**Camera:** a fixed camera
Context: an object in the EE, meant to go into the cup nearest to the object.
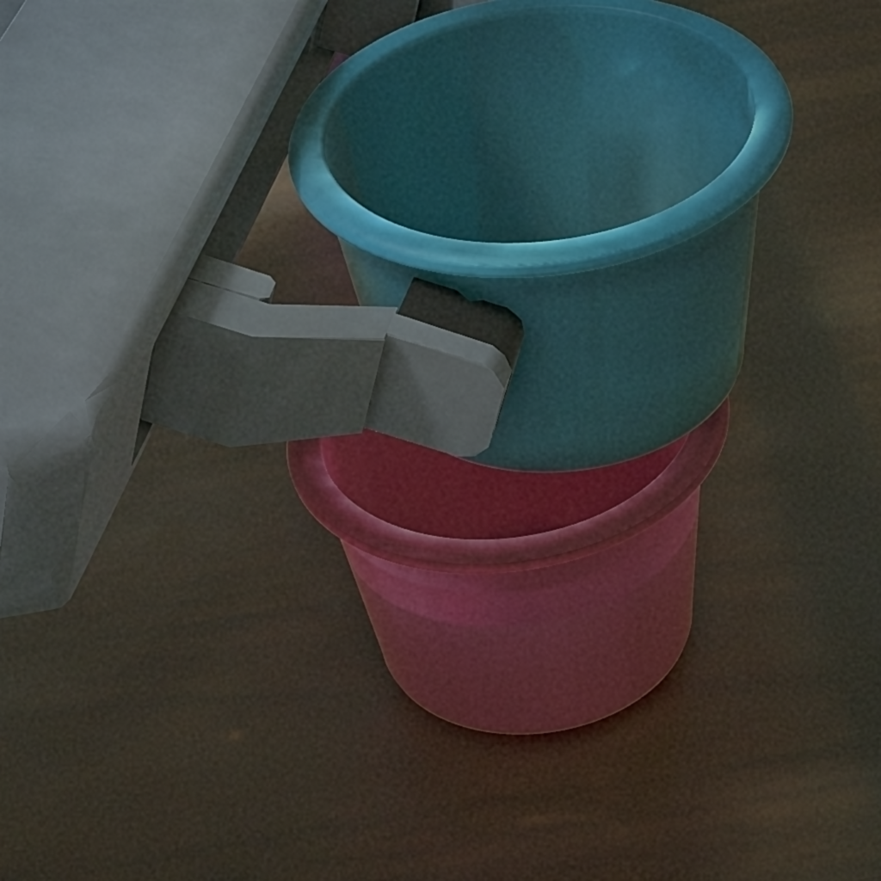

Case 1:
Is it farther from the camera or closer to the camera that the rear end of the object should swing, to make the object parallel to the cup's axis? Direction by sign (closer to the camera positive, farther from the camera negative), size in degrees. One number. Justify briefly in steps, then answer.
Bottom at (563, 363)
30 mm back along its center line: (547, 205)
If it were straight, that would be at (543, 207)
The difference has a component of 1.1 px farther from the camera
At about 3.73 px/mm, that's 1.1 / 3.73 = 0.3 mm
Its rear end leans asin(0.3 / 30) = 1° that way, so its bottom points closer to the camera
Final answer: 1
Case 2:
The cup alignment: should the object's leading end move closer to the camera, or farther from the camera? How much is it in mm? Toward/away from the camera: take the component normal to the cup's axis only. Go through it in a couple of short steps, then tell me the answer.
Bottom at (563, 363), cup at (505, 413)
Gap along the axis ≈ 7.5 mm
Pushed straight in, it lands at (568, 400)
Its miss has a component of 3.9 px farther from the camera
Scale that way ≈ 3.87 px/mm
Offset = 3.9 / 3.87 = 1.0 mm
Final answer: 1.0 mm closer
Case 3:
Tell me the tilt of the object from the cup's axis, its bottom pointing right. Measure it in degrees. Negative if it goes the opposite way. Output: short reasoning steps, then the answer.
Bottom at (563, 363)
30 mm back along its center line: (547, 205)
If it were straight, that would be at (543, 207)
The difference has a component of 4.1 px right
At about 6.61 px/mm, that's 4.1 / 6.61 = 0.6 mm
Its rear end leans asin(0.6 / 30) = 1° that way, so its bottom points left
Final answer: -1
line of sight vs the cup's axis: 52°
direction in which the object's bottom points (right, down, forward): [0.11, 0.78, 0.61]
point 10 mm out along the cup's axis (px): (497, 363)
